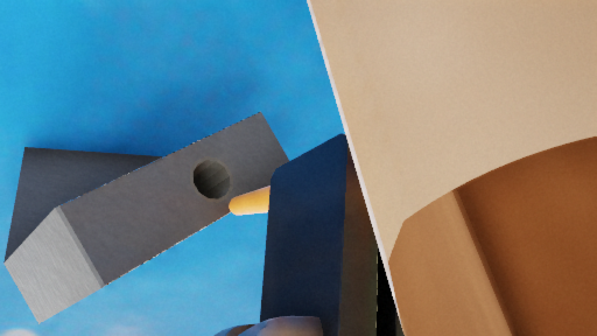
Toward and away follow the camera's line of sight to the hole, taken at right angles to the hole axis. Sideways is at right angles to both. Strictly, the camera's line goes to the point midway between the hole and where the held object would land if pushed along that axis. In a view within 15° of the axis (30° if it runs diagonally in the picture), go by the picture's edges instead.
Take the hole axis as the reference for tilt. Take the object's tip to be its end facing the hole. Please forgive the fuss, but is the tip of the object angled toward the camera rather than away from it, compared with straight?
No

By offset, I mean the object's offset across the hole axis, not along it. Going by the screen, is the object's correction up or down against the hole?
The correction is up on the screen.

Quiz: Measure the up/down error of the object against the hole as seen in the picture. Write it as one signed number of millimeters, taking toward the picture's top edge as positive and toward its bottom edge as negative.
-7.7 mm

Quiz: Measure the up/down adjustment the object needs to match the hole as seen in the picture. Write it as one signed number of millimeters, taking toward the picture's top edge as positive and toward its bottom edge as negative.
+7.7 mm

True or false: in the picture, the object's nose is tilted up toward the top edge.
True

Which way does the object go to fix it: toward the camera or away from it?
Toward the camera, 0.8 mm.
